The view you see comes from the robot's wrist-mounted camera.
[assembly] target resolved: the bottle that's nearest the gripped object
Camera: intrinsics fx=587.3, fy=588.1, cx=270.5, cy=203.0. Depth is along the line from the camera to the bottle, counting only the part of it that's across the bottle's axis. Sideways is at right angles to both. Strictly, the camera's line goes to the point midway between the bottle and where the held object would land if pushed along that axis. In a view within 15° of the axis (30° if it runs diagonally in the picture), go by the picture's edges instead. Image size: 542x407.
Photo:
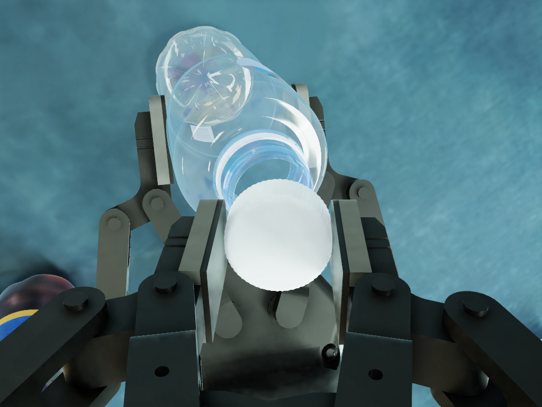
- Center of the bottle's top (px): (272, 195)
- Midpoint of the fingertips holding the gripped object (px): (278, 239)
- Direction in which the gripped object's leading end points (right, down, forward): [0.04, -0.41, 0.91]
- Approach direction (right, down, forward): [-0.22, -0.40, 0.89]
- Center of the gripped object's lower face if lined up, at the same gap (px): (280, 210)
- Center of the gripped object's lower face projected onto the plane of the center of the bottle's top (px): (270, 211)
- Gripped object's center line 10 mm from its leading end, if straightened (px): (287, 242)

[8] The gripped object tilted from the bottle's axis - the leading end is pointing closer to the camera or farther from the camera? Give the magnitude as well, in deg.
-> Farther, 7 deg

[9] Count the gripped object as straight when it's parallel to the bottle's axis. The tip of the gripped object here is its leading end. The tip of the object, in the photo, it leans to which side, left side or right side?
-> right

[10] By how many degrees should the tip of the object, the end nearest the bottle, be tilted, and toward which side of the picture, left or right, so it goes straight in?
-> 13° to the left

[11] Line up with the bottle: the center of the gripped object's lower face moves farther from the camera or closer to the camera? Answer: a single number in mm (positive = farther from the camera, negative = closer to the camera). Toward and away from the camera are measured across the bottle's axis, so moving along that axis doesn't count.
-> -4.8

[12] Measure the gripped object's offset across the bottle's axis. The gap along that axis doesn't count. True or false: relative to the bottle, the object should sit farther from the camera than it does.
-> False
